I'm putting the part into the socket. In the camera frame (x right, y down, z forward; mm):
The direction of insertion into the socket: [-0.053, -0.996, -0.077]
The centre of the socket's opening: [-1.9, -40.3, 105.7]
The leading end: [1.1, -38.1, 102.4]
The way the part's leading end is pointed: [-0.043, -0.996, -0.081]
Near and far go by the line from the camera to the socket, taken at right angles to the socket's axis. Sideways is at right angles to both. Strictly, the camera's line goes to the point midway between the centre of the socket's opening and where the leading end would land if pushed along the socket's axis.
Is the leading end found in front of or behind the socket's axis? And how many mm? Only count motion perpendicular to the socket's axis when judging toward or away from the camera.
3 mm in front

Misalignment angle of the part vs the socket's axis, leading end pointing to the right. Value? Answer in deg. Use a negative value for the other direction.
1

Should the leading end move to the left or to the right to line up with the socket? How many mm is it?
3 mm left
